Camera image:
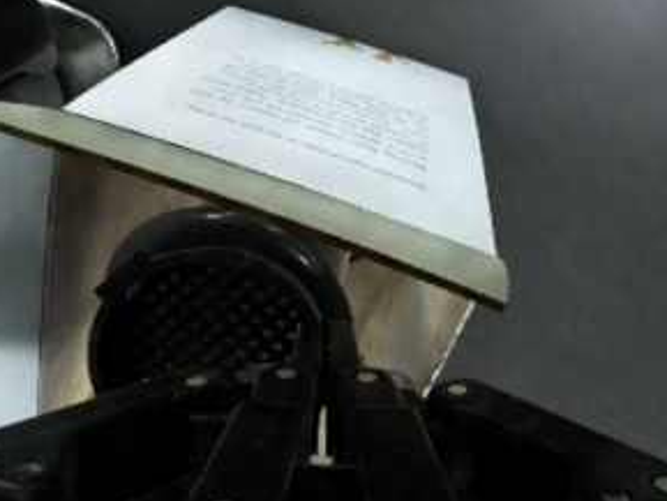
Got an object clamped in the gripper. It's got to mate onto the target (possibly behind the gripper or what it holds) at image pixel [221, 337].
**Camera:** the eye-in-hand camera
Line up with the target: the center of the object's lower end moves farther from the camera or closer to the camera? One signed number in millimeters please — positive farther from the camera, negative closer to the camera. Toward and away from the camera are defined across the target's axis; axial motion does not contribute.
7

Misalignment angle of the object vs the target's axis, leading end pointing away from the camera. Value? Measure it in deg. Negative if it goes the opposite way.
13

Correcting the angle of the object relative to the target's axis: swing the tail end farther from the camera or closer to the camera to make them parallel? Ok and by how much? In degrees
13° farther

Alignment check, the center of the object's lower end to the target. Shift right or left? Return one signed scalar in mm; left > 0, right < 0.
1

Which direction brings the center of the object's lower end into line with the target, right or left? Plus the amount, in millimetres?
1 mm left
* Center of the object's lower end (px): (218, 347)
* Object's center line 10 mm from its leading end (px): (208, 361)
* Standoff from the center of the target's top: 12 mm
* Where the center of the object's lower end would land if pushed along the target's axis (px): (230, 323)
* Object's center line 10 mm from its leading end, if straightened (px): (207, 368)
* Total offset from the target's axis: 7 mm
